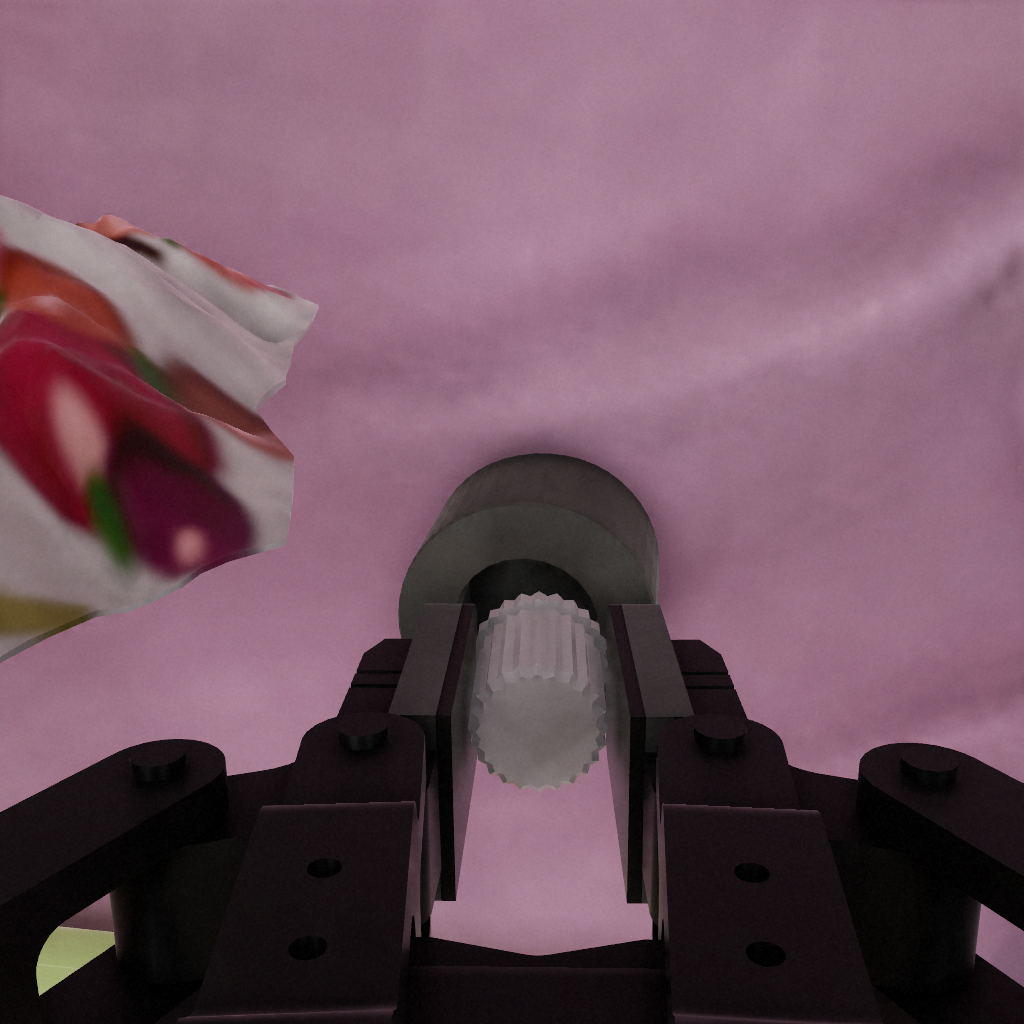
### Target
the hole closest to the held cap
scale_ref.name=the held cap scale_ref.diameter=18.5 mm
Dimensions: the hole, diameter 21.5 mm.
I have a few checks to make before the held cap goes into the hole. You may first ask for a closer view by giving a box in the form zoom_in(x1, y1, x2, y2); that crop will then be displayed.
zoom_in(370, 400, 770, 800)
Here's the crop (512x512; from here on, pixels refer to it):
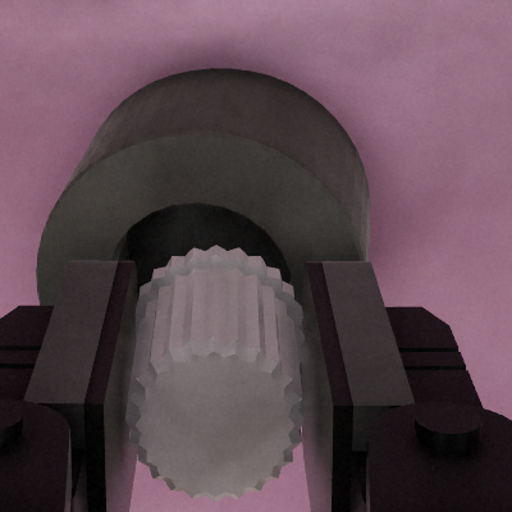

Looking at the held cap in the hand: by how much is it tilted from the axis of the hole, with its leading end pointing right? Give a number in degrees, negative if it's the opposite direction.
-5

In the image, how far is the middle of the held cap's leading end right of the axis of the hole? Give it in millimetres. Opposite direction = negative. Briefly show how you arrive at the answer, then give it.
Leading end at [216, 327], hole at [199, 290]
Gap along the axis ≈ 13.3 mm
Pushed straight in, it lands at [229, 276]
Its miss has a component of 26.0 px right
Scale that way ≈ 8.7 px/mm
Offset = 26.0 / 8.7 = 3.0 mm
=> 3.0

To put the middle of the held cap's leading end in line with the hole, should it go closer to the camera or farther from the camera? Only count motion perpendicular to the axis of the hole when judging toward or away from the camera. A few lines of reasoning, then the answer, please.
Leading end at [216, 327], hole at [199, 290]
Gap along the axis ≈ 13.3 mm
Pushed straight in, it lands at [229, 276]
Its miss has a component of 21.6 px closer to the camera
Scale that way ≈ 7.87 px/mm
Offset = 21.6 / 7.87 = 2.7 mm
=> farther

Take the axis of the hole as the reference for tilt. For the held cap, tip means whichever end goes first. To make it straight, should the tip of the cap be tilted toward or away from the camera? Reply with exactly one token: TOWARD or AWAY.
TOWARD
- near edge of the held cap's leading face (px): [238, 247]
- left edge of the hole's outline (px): [108, 265]
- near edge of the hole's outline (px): [221, 206]
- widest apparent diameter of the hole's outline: 188 px
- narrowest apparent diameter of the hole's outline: 169 px
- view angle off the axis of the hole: 26°
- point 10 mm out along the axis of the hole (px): [187, 328]
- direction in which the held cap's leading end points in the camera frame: [0.03, -0.26, 0.96]
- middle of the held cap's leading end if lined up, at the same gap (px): [183, 342]
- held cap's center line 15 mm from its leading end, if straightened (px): [199, 396]
